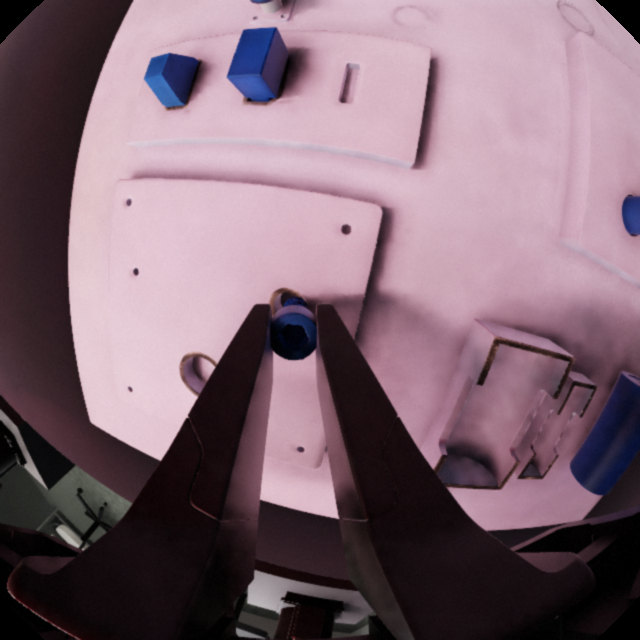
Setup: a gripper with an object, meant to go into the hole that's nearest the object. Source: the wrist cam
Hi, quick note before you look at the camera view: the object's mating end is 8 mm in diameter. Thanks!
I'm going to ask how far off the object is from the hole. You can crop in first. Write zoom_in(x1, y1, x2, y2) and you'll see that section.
zoom_in(230, 250, 330, 350)
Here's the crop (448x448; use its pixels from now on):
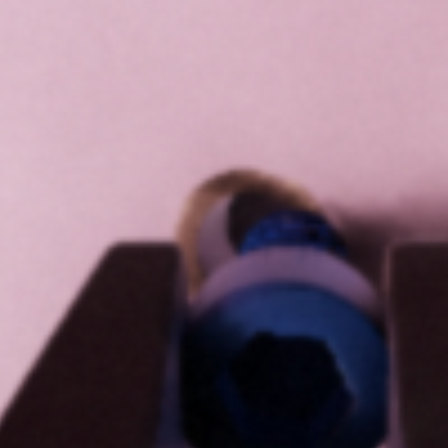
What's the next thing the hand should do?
Tilt the object's tail end 11.7 degrees left, pivoting on its leading end. Shift the object 3.4 mm left. Then slide it straight in.
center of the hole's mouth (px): (254, 251)
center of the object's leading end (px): (294, 259)
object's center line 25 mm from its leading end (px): (285, 374)
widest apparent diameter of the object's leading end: 109 px
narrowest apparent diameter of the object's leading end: 104 px
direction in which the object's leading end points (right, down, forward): [-0.06, -0.30, 0.95]
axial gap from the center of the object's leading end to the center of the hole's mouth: 1.4 mm
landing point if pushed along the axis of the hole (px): (298, 255)
